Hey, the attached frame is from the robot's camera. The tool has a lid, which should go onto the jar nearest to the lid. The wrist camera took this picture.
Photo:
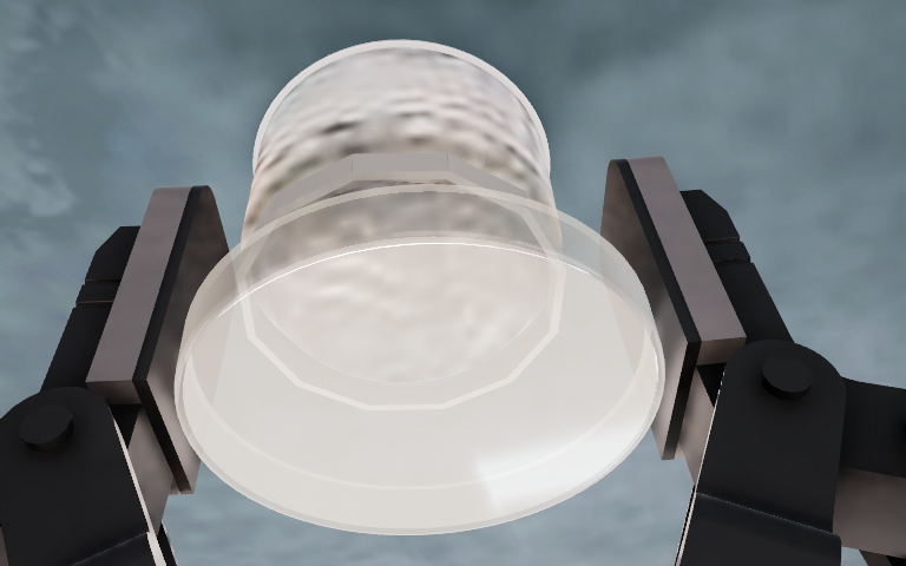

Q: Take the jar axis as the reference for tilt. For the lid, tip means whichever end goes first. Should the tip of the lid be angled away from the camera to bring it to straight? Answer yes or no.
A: yes
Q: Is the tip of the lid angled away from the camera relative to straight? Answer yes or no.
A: no
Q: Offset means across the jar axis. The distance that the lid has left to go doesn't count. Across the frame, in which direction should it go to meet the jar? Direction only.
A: left
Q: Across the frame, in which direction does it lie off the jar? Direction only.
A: right
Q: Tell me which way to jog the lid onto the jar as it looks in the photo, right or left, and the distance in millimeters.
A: Left, 2.5 millimeters
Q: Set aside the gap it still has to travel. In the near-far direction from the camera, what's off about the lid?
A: It's too near the camera.
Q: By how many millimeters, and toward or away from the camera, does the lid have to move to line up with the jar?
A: 13.6 mm away from the camera.
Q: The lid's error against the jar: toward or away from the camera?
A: Toward
